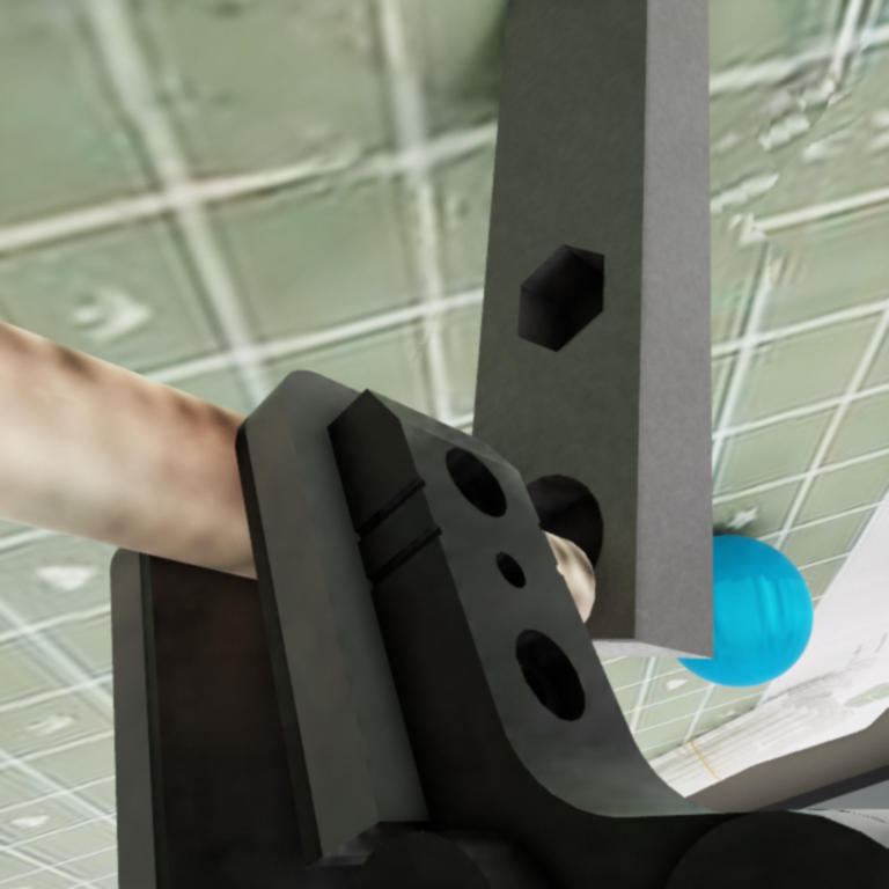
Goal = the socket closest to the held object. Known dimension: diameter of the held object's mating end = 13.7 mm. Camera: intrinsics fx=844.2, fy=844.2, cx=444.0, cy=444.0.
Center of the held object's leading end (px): (552, 592)
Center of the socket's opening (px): (547, 538)
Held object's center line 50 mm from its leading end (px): (213, 486)
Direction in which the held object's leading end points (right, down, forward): [0.68, 0.30, 0.67]
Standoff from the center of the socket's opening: 6.1 mm
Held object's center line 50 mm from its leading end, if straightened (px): (207, 502)
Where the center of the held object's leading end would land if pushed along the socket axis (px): (580, 599)
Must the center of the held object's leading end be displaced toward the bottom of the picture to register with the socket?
No
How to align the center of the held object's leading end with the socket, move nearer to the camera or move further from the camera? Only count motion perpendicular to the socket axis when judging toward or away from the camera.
Further
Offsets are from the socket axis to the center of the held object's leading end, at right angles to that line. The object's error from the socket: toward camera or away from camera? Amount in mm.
Toward camera, 8.3 mm.
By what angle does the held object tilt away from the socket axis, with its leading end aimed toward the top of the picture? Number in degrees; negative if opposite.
-1.7
